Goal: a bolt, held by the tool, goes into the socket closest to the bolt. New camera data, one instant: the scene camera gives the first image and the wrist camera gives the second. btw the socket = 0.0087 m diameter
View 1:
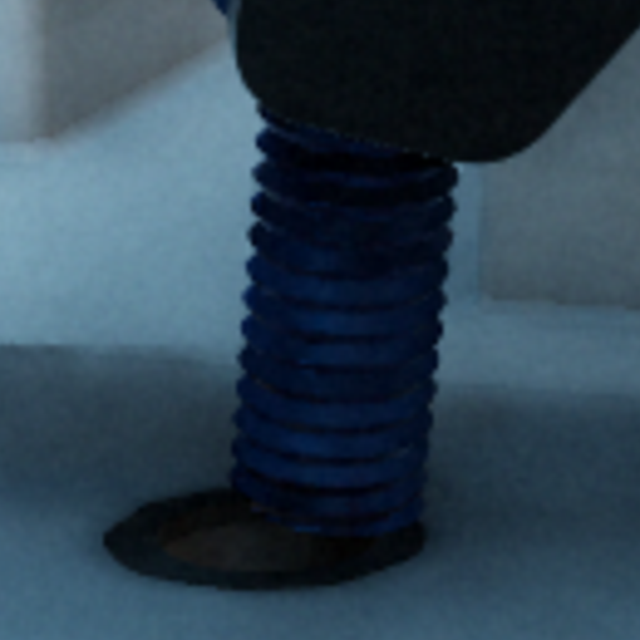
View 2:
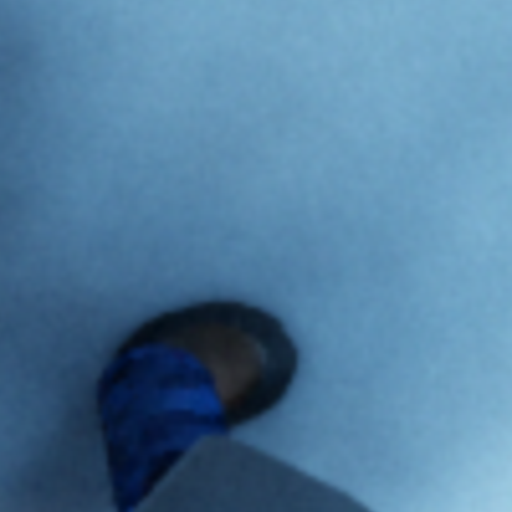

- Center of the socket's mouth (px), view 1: (267, 535)
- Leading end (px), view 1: (326, 497)
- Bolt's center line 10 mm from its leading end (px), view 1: (347, 262)
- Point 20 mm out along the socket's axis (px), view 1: (258, 29)
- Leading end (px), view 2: (155, 391)
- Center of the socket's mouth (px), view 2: (201, 372)
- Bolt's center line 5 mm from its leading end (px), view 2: (165, 437)
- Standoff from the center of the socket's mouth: 0.8 mm
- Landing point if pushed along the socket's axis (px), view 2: (153, 382)
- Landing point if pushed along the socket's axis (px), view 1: (326, 517)
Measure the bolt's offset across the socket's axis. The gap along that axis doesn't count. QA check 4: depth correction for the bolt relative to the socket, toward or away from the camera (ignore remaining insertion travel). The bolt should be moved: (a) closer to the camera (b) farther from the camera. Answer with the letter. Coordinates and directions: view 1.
a
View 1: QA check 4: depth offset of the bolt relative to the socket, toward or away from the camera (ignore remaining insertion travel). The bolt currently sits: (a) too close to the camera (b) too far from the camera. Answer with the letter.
b
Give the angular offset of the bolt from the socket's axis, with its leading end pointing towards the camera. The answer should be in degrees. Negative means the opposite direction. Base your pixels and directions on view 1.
-6
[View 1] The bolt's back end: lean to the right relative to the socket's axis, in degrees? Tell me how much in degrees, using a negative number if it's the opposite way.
5
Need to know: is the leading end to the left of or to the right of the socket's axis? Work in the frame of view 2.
Left
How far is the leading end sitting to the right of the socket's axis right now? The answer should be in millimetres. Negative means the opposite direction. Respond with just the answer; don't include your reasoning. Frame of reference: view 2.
-3.3
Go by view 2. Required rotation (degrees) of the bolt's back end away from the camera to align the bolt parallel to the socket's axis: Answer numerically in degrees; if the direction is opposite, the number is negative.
8
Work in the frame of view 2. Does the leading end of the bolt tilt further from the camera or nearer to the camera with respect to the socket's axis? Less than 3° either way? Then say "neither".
Further
